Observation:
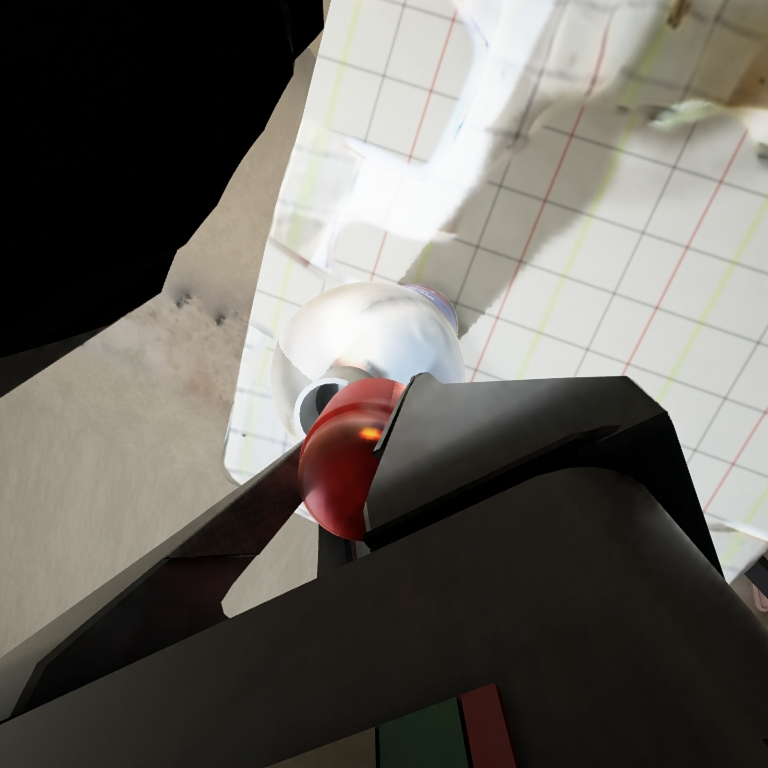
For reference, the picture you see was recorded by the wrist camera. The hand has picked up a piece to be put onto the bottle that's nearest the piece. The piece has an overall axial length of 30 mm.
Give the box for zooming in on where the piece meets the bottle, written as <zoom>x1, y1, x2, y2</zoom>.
<zoom>240, 260, 540, 560</zoom>
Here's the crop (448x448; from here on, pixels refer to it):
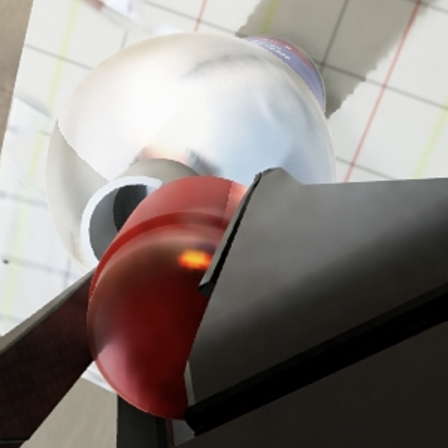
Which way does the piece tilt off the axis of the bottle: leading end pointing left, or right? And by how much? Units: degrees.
left, 5 deg
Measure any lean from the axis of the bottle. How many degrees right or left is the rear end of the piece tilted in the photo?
5° right.
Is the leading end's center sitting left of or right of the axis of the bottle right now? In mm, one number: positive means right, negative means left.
+13.4
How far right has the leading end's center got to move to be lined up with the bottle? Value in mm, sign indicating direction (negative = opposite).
-13.4
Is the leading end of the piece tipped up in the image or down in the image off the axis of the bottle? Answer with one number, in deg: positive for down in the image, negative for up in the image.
-1
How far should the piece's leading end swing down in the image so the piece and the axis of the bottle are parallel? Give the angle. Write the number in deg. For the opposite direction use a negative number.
+1
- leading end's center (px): (206, 254)
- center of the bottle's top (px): (139, 235)
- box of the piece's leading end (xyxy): [124, 173, 289, 329]
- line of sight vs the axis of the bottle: 24 deg
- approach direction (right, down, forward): [0.17, -0.23, 0.96]
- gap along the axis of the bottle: 6.3 mm
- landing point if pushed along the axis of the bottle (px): (212, 242)
